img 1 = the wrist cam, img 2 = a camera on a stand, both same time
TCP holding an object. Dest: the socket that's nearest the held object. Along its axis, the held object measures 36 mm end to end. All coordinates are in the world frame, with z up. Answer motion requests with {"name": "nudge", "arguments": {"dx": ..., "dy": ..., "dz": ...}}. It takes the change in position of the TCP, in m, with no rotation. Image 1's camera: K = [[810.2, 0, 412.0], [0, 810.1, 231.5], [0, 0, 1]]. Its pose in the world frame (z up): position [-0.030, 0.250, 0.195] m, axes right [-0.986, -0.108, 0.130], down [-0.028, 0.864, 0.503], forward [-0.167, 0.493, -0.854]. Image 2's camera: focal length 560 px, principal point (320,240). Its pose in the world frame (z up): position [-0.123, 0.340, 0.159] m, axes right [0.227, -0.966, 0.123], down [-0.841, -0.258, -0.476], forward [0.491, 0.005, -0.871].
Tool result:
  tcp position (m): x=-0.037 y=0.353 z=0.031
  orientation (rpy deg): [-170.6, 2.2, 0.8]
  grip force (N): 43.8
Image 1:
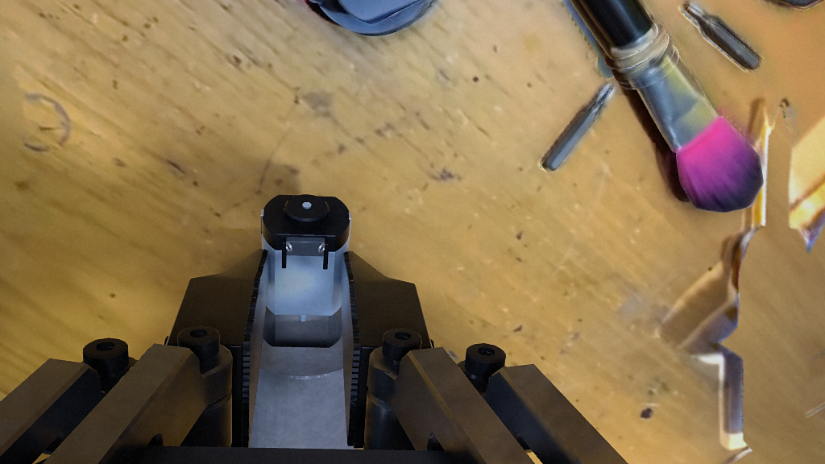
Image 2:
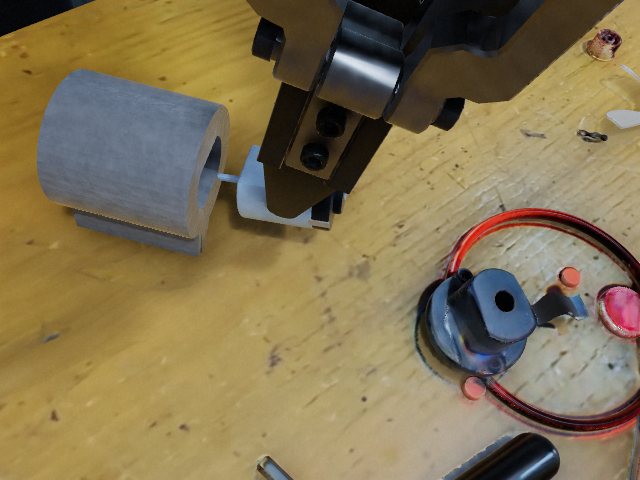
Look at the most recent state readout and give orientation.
[-170.6, 2.2, 0.8]
